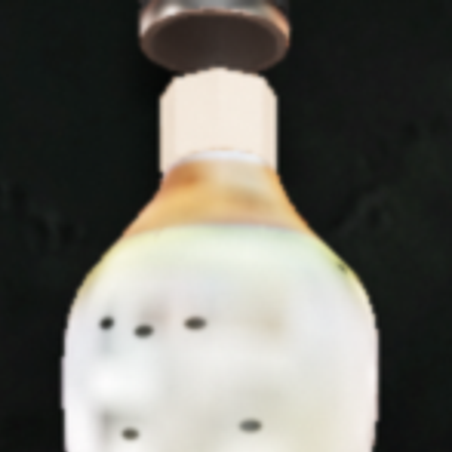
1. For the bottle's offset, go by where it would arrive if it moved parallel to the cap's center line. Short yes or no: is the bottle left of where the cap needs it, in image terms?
No
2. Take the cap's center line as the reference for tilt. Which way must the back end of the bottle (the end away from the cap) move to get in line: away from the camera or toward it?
Away from the camera
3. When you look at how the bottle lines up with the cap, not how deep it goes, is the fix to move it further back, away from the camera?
No
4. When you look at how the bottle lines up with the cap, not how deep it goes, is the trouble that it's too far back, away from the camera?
Yes
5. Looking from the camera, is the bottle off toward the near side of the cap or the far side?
Far side
